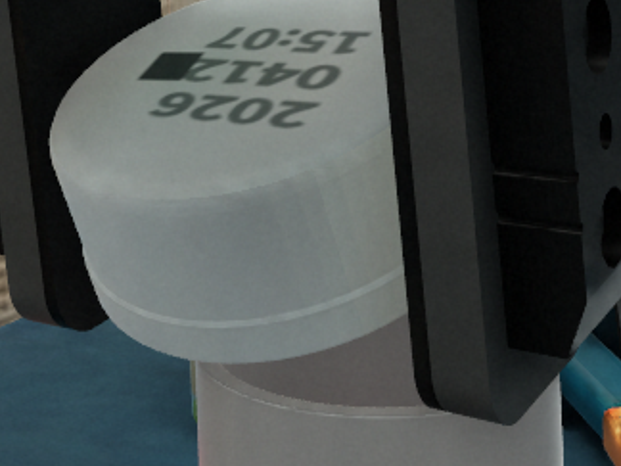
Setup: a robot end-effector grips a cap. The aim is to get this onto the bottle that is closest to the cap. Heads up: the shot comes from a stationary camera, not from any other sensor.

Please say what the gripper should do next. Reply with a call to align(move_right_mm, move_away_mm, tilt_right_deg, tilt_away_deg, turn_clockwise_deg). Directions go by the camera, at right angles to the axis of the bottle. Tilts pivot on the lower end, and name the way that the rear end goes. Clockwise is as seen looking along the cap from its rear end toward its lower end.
align(7.5, -3.9, 12, 21, 0)
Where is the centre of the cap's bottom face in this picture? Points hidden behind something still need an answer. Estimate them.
[289, 218]
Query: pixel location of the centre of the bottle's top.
[373, 343]
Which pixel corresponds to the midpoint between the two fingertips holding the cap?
[281, 275]
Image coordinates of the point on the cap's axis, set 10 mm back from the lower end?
[262, 132]
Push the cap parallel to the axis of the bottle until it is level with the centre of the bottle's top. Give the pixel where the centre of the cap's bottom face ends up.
[294, 330]
